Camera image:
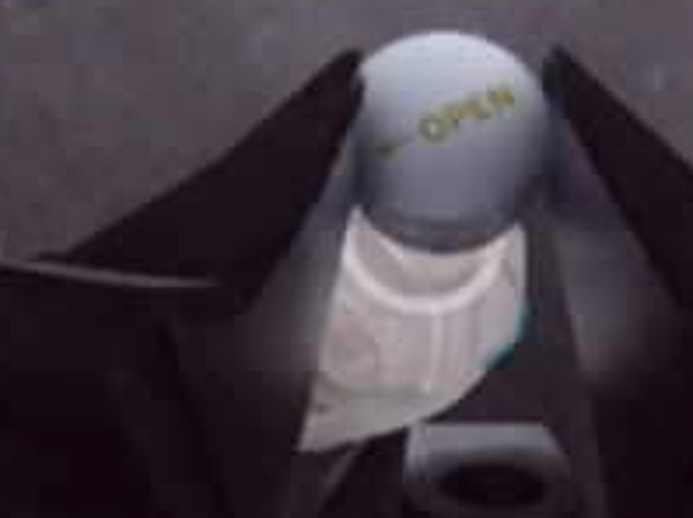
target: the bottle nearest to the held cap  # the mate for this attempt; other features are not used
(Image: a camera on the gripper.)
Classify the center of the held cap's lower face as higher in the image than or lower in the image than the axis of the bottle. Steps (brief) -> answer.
Lower end at [442, 162], bottle at [442, 204]
Gap along the axis ≈ 11.3 mm
Pushed straight on, it lands at [424, 188]
Its miss has a component of 13.9 px toward the top of the picture
Scale that way ≈ 5.6 px/mm
Offset = 13.9 / 5.6 = 2.5 mm
Answer: Higher
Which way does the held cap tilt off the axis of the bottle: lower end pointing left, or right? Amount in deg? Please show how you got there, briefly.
Lower end at [442, 162]
10 mm back along its center line: [444, 135]
If it were straight, that would be at [460, 136]
The difference has a component of 15.8 px left
At about 6.84 px/mm, that's 15.8 / 6.84 = 2.3 mm
Its rear end leans asin(2.3 / 10) = 13° that way, so its lower end points right
Answer: Right, 13 deg
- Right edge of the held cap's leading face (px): [539, 164]
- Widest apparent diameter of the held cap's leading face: 196 px
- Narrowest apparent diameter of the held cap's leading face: 177 px
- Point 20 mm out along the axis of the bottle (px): [478, 157]
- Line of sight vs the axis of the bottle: 25 deg
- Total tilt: 13 deg
